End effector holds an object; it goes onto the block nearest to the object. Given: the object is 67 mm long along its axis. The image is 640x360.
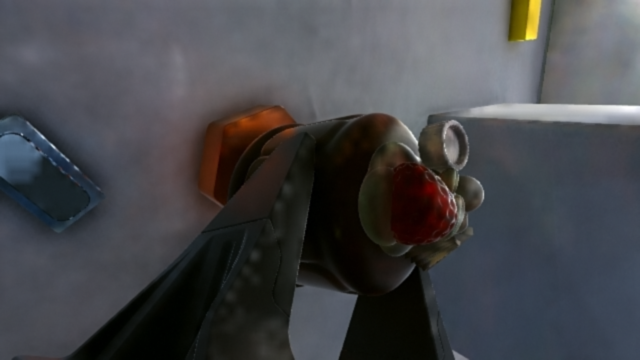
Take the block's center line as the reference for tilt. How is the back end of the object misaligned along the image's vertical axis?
Tilted up
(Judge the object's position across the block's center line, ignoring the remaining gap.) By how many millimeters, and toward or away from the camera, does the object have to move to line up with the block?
8.6 mm toward the camera.
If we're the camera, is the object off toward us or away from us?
away from us
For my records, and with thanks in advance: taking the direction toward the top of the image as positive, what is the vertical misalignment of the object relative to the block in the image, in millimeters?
-9.4 mm
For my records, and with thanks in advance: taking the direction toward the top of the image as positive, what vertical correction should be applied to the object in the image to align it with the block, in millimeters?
+9.4 mm
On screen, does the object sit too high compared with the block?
No
